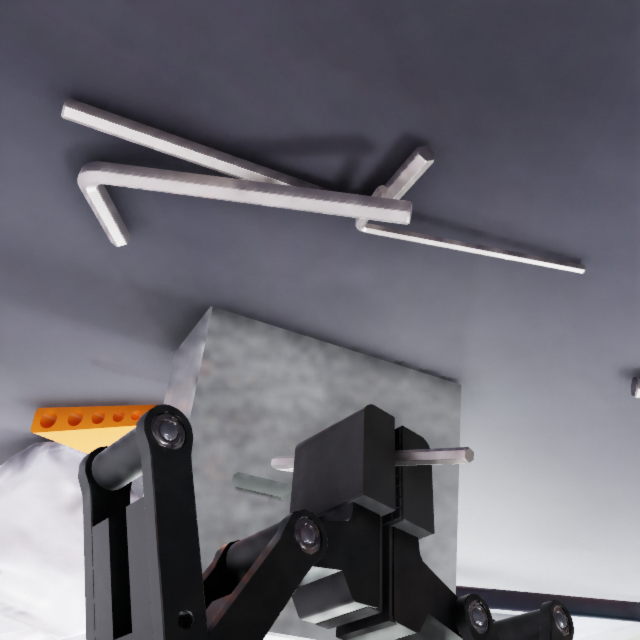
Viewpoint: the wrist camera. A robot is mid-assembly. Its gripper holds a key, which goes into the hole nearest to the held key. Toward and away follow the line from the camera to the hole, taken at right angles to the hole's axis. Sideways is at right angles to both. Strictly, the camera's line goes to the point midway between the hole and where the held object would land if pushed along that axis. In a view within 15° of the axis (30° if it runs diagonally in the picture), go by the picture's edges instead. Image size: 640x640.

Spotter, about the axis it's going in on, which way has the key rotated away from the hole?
Counterclockwise
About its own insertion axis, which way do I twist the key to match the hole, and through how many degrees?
Clockwise, through 8 degrees.
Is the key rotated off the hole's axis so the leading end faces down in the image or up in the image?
Up
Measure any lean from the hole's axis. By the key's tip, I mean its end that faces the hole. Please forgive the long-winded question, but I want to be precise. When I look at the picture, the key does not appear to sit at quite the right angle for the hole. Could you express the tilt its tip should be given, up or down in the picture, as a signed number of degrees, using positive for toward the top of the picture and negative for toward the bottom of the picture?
-15°
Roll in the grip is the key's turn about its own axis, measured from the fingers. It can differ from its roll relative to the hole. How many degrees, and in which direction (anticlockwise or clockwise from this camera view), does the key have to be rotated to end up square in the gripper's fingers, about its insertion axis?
15°, clockwise
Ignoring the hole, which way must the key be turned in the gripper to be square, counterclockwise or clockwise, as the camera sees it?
It must be turned clockwise in the gripper.
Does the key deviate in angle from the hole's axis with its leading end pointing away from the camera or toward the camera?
Toward
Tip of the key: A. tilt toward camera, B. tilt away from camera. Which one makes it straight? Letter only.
B
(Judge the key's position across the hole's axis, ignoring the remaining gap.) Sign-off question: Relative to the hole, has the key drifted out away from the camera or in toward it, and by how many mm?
In toward the camera, 2.9 mm
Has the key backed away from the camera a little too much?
No
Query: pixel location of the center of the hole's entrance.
(267, 487)
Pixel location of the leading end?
(298, 467)
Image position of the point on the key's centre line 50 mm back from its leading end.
(475, 462)
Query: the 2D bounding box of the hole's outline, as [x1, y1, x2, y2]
[230, 470, 302, 504]
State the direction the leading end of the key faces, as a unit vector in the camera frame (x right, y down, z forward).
[-0.60, 0.17, 0.78]
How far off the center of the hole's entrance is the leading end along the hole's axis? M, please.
0.0255 m
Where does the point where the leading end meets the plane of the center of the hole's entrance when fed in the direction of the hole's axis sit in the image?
(256, 490)
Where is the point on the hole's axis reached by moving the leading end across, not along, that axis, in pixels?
(310, 464)
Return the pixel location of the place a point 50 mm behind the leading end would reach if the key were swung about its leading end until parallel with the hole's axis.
(423, 399)
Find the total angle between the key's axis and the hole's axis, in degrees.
16 deg
